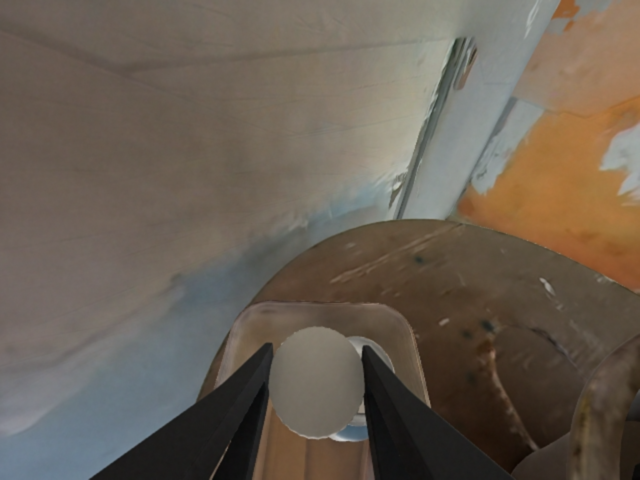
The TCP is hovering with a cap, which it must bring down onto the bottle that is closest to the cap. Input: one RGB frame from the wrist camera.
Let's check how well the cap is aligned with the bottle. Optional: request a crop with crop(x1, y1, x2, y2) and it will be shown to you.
crop(200, 230, 450, 480)
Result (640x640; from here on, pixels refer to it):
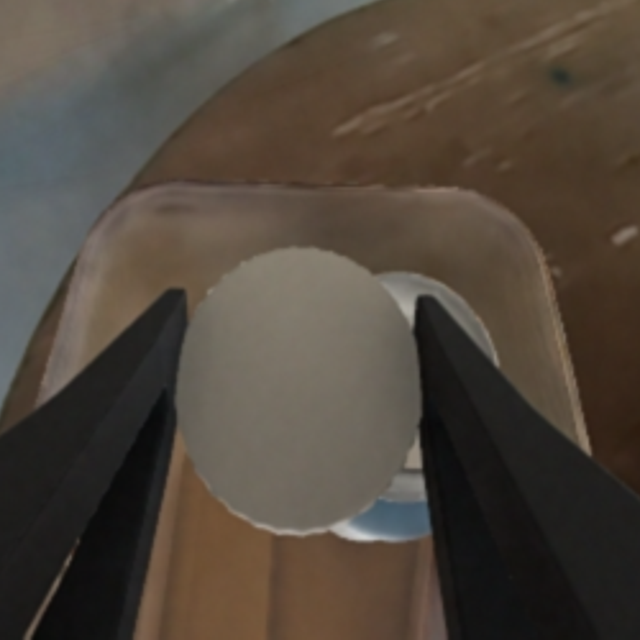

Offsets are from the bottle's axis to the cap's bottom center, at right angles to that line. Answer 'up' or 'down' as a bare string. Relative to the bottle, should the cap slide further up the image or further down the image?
up

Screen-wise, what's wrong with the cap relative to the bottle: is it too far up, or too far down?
It's too far down on the screen.

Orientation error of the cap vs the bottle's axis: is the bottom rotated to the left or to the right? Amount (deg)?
0 degrees

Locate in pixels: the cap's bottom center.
[299, 386]

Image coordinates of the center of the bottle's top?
[408, 364]

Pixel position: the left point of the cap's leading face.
[186, 386]

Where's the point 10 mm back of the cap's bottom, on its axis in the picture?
[299, 373]

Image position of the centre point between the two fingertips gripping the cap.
[300, 320]

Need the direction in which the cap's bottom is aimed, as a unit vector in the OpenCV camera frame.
[-0.01, 0.67, 0.74]

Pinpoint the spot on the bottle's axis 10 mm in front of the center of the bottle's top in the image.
[415, 350]

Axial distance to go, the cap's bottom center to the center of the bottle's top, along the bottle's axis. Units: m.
Can't tell exactly when looking along the axis: probably 0.000 to 0.009 m. A look from the side would help.

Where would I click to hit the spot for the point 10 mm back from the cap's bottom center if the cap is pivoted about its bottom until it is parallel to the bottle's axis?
[298, 373]

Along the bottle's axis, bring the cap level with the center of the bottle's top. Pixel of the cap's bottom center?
[299, 389]

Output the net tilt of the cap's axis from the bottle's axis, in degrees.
0
